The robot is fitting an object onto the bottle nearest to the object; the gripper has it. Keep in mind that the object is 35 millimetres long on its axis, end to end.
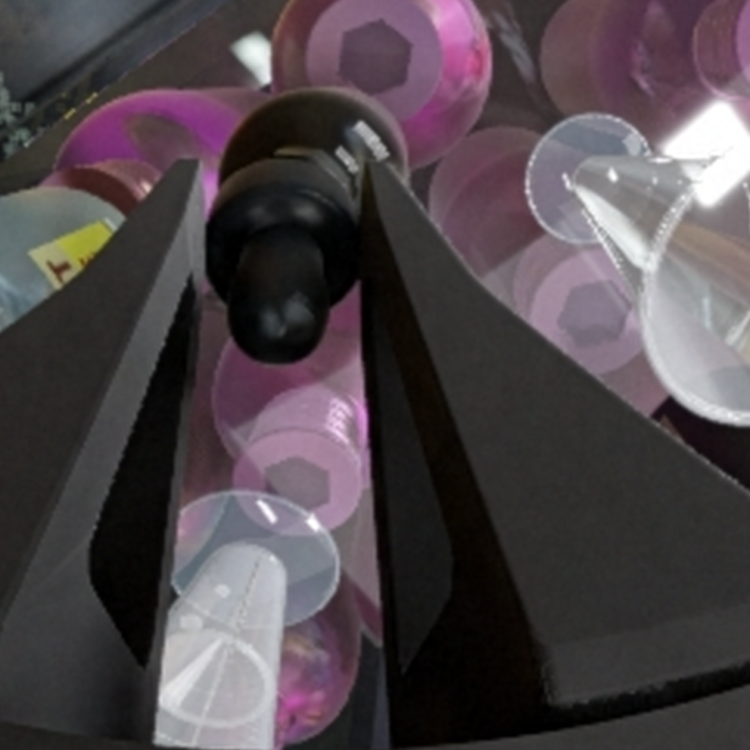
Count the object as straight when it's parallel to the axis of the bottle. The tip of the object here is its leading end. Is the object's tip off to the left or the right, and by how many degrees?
The left, 6.8°
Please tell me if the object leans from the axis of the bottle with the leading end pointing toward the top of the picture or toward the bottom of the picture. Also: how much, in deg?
11.4° up
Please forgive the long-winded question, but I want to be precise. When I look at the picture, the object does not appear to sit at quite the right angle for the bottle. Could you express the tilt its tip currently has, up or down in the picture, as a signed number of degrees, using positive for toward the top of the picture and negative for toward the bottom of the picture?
+11.4°
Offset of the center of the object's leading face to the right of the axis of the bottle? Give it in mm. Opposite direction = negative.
-0.5
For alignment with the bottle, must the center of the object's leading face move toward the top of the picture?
yes
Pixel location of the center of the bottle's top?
[292, 205]
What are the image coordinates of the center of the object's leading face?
[283, 225]
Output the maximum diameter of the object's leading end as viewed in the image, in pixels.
150
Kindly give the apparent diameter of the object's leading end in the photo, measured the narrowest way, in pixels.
135
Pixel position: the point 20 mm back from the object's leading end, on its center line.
[279, 283]
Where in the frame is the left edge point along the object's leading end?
[208, 226]
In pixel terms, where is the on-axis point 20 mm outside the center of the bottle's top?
[272, 227]
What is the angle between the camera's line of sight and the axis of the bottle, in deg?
11.6
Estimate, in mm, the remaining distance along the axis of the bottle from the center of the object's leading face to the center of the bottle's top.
Unclear when looking along the axis: roughly 0 to 9 mm. A look from the side would help.
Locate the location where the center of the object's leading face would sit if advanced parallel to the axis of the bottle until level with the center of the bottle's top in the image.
[289, 218]
